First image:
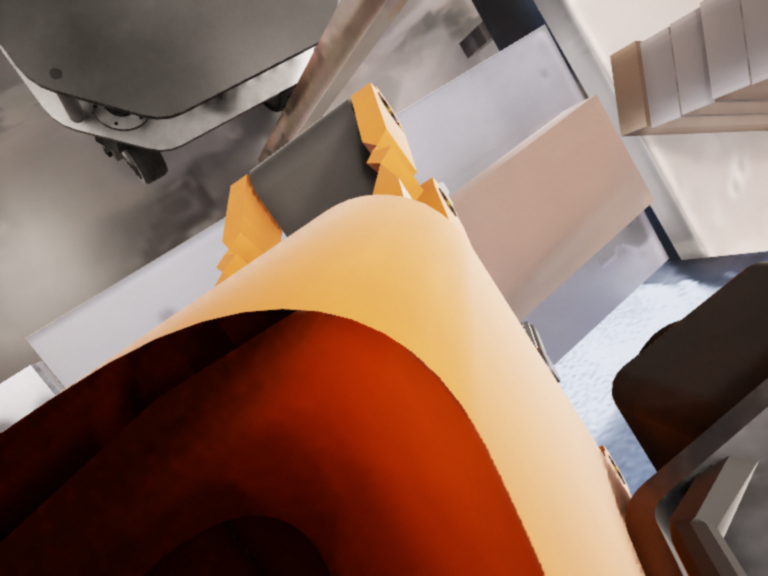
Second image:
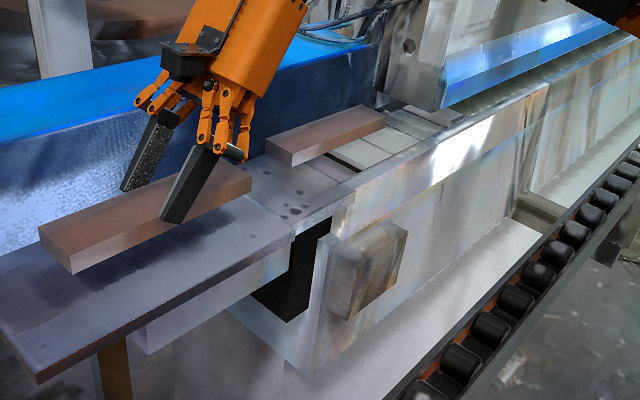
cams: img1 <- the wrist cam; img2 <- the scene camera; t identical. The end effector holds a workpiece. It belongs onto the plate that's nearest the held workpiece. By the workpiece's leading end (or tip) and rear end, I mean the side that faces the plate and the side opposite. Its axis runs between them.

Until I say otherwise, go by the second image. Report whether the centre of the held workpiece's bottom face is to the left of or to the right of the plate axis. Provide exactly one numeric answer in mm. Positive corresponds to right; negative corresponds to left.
13.5

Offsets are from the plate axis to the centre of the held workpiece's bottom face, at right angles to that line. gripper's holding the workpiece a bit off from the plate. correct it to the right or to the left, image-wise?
to the left

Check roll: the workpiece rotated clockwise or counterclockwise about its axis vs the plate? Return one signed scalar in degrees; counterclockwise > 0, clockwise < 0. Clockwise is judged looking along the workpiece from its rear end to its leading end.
1

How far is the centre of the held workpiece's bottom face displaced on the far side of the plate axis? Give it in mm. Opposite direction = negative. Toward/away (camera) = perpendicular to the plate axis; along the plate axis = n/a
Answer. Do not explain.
1.3

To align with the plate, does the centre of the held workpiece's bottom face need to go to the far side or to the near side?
near side
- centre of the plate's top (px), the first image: x=423, y=288
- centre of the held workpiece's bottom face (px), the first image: x=431, y=290
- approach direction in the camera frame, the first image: [-0.36, 0.04, 0.93]
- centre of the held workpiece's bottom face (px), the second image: x=156, y=215
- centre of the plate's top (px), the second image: x=142, y=249
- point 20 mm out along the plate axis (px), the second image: x=141, y=231
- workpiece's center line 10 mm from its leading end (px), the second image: x=156, y=205
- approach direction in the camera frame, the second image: [-0.11, 0.83, 0.55]
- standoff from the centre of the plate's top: 34.3 mm
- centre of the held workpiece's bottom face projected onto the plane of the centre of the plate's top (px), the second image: x=159, y=247
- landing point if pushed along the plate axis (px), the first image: x=393, y=293

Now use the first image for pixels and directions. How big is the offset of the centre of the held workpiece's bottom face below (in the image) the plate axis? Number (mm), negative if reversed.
0.9
